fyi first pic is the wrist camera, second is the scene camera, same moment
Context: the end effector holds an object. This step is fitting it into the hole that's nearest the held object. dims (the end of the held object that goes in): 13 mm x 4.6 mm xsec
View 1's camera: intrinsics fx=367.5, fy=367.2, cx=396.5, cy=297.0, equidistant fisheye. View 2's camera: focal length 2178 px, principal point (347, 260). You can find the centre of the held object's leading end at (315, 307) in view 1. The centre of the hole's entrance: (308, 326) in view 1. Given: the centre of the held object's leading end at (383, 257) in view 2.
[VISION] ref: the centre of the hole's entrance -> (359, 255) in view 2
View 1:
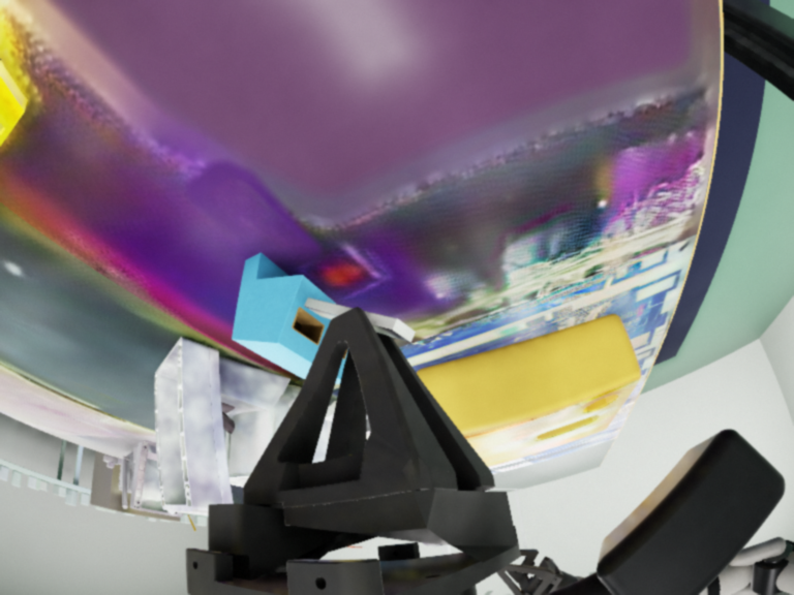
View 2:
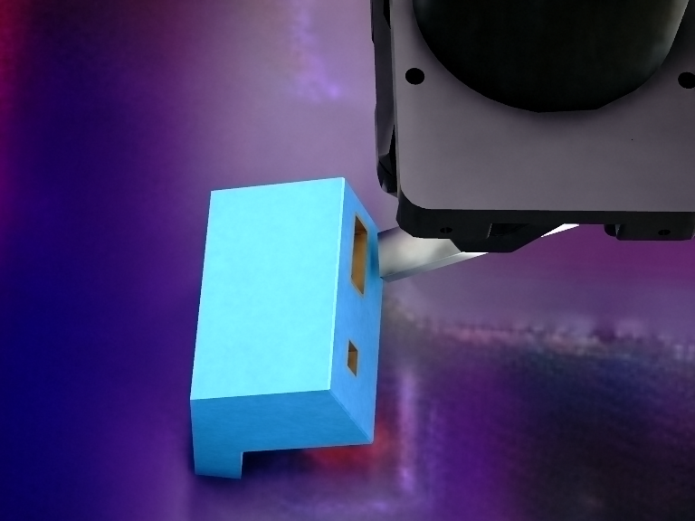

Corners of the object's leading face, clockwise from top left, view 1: (308, 297), (326, 308), (322, 317), (304, 305)
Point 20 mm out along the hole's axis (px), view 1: (341, 327)
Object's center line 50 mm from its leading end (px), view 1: (394, 328)
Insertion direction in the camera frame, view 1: [-0.87, 0.03, 0.50]
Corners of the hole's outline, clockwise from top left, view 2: (355, 214), (367, 231), (363, 295), (351, 278)
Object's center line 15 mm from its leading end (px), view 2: (433, 242)
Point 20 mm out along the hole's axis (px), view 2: (434, 248)
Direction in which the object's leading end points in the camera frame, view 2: [-0.85, 0.26, 0.46]
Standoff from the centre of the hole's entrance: 3 mm
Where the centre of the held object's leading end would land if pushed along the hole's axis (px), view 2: (370, 258)
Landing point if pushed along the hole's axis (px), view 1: (310, 307)
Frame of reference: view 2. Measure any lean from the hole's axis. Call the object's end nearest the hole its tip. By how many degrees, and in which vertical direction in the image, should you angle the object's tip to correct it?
10° up
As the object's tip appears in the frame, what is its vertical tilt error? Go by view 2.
Tip tilted down
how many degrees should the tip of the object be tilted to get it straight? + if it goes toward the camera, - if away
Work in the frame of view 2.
+10°
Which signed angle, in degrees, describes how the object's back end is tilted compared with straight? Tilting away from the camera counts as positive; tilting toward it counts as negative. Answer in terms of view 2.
-10°
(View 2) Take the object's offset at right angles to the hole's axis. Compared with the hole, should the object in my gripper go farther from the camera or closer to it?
It should go closer to the camera.
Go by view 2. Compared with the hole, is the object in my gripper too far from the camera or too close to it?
It's too far from the camera.
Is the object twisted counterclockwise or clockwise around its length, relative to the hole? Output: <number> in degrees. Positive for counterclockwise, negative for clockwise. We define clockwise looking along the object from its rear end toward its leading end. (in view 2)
4
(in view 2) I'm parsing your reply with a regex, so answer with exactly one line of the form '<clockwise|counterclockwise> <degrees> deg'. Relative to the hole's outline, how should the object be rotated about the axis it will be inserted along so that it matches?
clockwise 4 deg
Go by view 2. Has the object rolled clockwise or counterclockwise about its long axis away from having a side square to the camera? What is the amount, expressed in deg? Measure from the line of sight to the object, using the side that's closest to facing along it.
Clockwise, 29°
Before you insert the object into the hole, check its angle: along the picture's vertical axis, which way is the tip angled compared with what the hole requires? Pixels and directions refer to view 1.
Up
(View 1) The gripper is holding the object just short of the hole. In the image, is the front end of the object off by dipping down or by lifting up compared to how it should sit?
up
